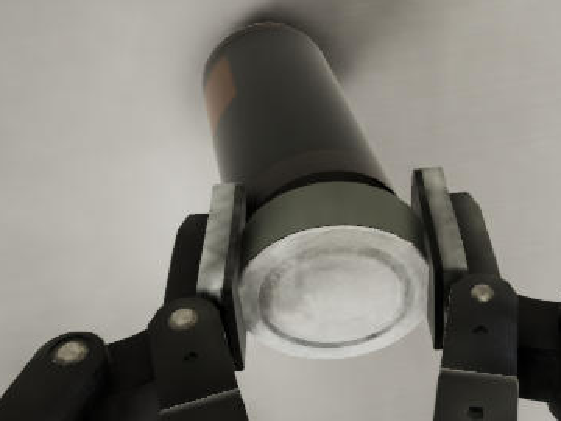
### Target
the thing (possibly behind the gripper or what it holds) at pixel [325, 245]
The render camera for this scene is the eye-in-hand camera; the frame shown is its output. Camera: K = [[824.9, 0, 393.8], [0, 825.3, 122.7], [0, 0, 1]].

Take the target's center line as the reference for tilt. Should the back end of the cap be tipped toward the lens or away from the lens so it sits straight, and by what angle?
Toward the lens, 7.0°
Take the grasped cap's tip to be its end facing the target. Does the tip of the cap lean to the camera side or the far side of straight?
It leans to the camera side, by 7.0°.
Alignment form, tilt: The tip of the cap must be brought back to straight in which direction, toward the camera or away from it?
The tip must be brought back 7.0° away from the camera.
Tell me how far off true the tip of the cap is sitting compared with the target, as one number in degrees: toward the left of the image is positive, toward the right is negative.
-11.7°
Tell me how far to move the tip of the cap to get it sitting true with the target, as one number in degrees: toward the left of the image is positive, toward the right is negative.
11.7°
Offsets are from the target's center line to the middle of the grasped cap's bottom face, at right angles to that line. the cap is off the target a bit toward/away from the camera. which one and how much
toward, 6.2 mm
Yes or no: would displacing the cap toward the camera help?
No
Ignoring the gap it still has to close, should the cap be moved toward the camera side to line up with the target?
No
